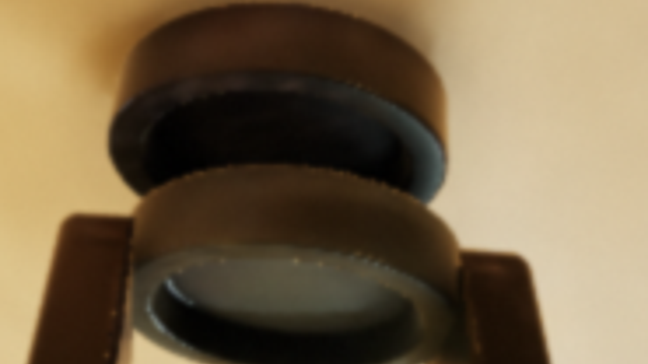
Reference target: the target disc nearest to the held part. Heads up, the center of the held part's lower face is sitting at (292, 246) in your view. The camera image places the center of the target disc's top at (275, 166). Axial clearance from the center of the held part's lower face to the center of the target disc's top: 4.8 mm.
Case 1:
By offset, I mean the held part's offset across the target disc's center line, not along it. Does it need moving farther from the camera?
No.

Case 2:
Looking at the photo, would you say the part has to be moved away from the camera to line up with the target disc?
No

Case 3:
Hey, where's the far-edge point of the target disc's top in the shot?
(270, 245)

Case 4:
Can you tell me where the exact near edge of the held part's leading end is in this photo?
(299, 163)

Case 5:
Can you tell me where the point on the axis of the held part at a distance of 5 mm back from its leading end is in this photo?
(287, 296)

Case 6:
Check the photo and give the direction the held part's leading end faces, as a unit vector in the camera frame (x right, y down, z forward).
[0.11, -0.82, 0.57]

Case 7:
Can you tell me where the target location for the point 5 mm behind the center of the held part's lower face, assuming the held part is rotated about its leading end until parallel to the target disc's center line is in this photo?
(288, 295)

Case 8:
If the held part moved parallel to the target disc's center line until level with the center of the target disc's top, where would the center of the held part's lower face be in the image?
(295, 202)
